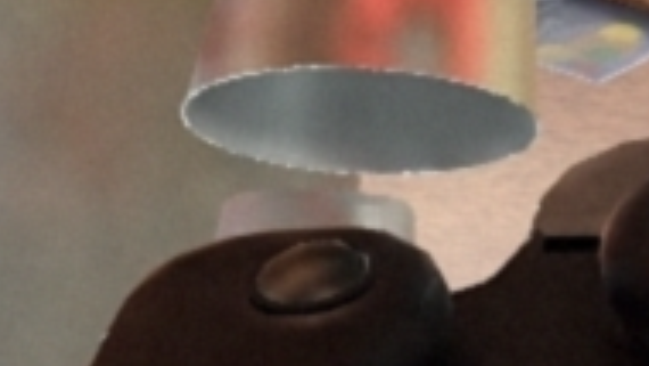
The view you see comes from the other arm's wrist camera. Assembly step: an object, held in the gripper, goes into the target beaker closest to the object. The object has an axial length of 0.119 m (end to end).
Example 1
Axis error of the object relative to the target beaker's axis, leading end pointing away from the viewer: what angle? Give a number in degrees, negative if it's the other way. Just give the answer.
-9
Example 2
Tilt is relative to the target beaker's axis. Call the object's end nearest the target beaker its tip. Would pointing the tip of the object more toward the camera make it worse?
Yes
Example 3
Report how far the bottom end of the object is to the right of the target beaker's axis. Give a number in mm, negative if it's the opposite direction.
-10
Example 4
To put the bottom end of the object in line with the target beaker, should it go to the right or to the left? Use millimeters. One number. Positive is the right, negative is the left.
+10
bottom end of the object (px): [321, 199]
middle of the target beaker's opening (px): [364, 124]
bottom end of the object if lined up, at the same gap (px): [355, 200]
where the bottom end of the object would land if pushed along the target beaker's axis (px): [331, 122]
